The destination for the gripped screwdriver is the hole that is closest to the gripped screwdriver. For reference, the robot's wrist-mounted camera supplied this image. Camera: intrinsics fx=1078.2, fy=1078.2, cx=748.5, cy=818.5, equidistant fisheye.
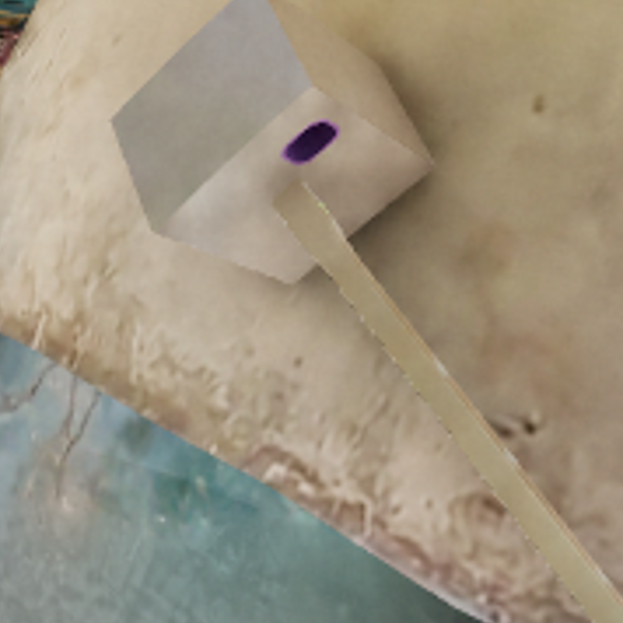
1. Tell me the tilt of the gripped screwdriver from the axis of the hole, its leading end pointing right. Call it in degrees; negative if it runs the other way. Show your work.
Leading end at (285, 190)
50 mm back along its center line: (405, 345)
If it were straight, that would be at (373, 370)
The difference has a component of 39.2 px right
At about 5.39 px/mm, that's 39.2 / 5.39 = 7.3 mm
Its tail end leans asin(7.3 / 50) = 8° that way, so its leading end points left
Answer: -8

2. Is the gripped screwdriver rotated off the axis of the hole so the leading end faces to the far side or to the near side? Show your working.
If it were straight, the gripped screwdriver would be seen about 51° from end-on
It's seen about 49° from end-on
Its tail end leans 51 - 49 = 2° to the near side, so its leading end points to the far side
Answer: Far side

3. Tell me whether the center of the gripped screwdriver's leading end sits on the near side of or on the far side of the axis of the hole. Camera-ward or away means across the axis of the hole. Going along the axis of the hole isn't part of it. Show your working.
Leading end at (285, 190), hole at (310, 142)
Gap along the axis ≈ 4.6 mm
Pushed straight in, it lands at (278, 176)
Its miss has a component of 14.6 px to the far side
Scale that way ≈ 2.92 px/mm
Offset = 14.6 / 2.92 = 5.0 mm
Answer: Far side

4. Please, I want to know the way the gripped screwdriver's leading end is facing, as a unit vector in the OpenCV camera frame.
[-0.61, -0.80, -0.01]

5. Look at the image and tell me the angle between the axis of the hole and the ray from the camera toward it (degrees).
49°

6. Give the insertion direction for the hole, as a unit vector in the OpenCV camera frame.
[-0.48, -0.88, -0.03]
